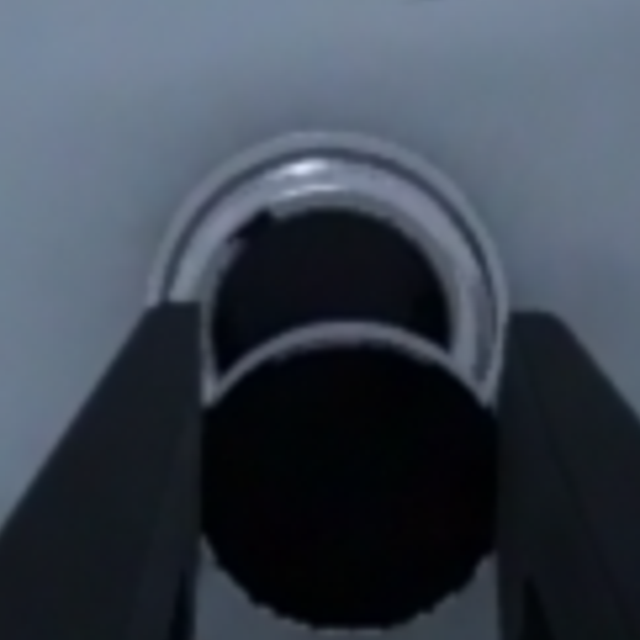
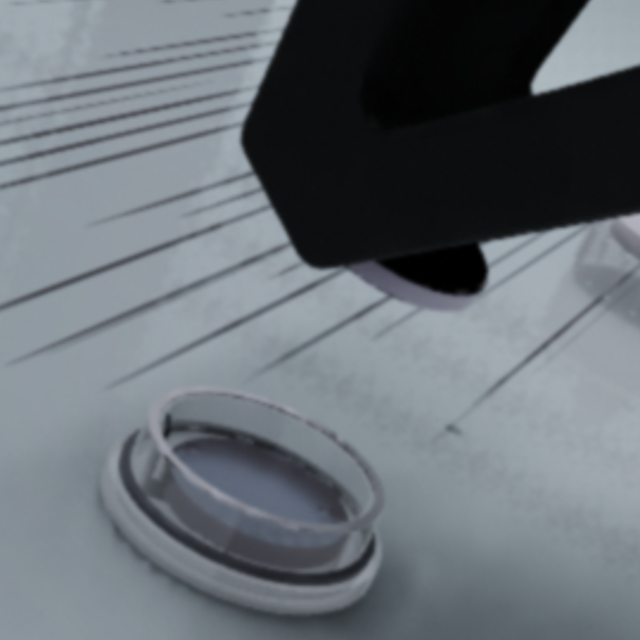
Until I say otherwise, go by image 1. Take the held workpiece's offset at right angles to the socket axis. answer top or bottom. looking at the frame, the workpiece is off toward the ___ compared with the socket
bottom
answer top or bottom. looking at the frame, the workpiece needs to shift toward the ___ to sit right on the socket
top
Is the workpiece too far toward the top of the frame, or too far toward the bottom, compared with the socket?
Too far toward the bottom
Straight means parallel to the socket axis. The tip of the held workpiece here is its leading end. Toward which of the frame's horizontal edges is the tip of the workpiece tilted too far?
Toward the top edge
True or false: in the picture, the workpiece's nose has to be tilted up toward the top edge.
False
